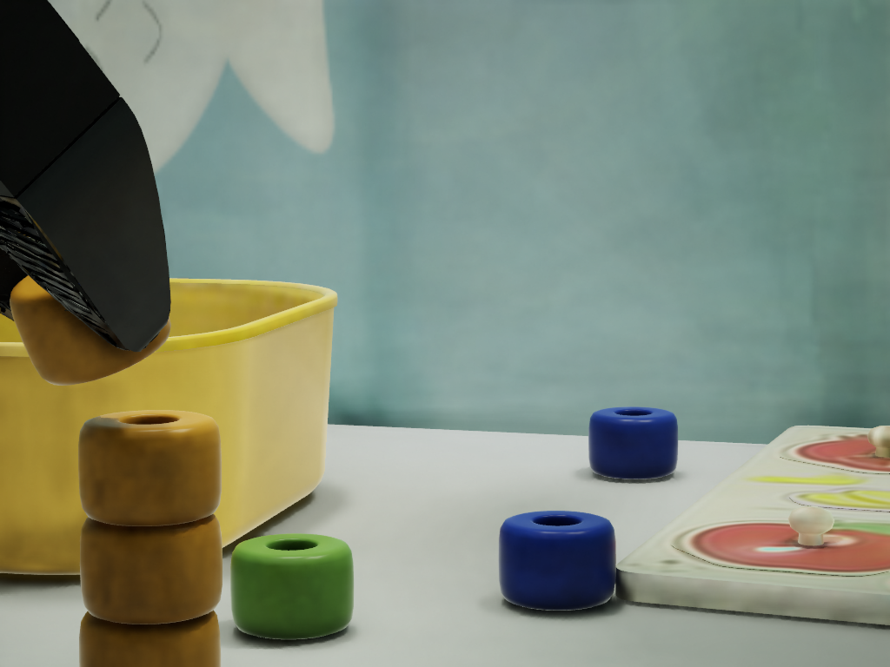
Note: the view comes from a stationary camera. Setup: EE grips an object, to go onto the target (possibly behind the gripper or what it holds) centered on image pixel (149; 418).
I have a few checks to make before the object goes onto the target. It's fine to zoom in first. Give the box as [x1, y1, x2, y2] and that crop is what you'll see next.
[0, 240, 400, 640]
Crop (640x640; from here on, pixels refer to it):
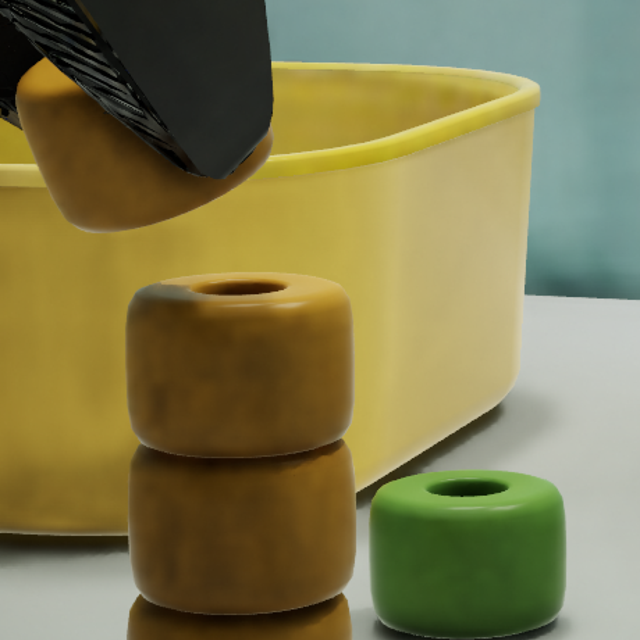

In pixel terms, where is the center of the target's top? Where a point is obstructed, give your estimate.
(239, 286)

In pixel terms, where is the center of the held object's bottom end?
(174, 187)

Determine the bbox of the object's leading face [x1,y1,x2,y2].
[71, 138, 276, 238]

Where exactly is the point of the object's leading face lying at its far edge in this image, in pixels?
(167, 156)

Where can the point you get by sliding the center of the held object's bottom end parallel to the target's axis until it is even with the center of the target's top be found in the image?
(176, 292)

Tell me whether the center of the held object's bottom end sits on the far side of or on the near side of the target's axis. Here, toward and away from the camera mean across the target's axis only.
Near side

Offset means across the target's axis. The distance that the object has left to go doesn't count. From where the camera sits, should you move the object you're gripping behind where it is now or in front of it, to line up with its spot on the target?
Behind

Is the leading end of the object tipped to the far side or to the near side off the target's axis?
Far side

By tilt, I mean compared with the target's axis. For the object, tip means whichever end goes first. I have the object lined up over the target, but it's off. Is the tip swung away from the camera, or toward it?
Away from the camera.

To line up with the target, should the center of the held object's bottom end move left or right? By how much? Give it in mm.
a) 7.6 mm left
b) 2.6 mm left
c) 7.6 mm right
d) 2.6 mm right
c

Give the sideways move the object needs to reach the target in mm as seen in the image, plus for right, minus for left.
+7.6 mm
